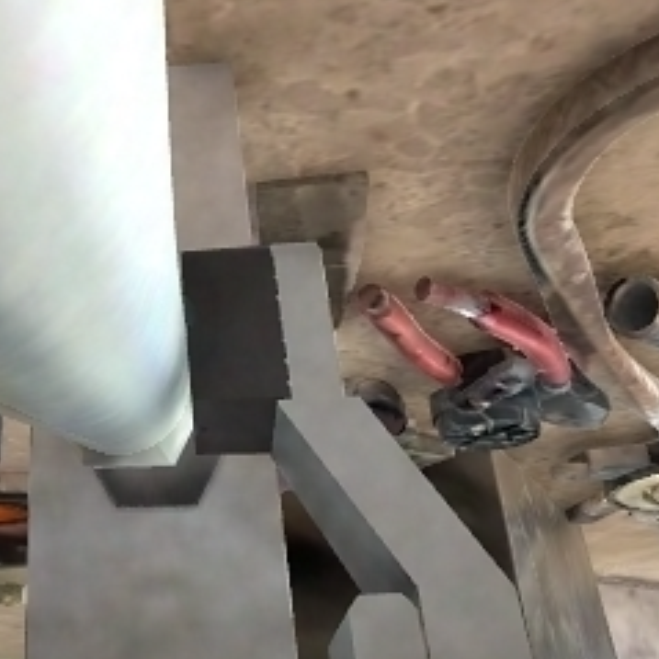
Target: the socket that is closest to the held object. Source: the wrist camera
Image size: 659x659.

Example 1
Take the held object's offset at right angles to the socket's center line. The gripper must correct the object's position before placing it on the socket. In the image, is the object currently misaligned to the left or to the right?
To the left
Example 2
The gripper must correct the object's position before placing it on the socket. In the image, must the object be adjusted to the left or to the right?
To the right
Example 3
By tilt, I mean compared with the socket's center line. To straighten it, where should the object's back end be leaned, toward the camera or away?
It should be leaned away from the camera.
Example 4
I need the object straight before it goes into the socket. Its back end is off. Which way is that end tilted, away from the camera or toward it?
Toward the camera.
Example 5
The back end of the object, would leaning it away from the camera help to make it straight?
Yes
